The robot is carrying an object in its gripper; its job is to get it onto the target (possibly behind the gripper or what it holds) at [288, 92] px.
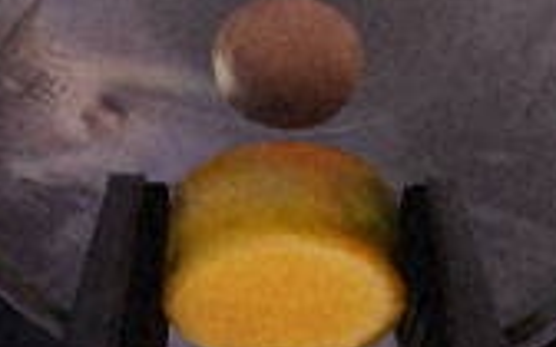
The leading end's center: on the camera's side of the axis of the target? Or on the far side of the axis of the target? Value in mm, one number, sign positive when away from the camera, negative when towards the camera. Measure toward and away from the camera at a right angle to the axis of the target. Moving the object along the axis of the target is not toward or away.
+6.9
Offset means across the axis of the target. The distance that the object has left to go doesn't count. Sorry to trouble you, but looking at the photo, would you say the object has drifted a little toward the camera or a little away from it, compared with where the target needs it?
away
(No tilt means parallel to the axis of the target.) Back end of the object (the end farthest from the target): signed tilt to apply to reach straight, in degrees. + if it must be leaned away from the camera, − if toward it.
-3°
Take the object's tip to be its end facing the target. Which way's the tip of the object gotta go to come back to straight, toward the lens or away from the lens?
Away
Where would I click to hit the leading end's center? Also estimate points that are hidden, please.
(284, 211)
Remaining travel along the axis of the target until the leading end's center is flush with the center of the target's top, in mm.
17.0 mm
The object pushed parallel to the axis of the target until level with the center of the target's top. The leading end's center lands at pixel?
(287, 123)
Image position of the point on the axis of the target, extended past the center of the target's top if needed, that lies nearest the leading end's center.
(286, 178)
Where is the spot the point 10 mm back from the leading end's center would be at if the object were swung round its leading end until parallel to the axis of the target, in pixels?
(282, 274)
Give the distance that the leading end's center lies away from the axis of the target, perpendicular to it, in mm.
6.9
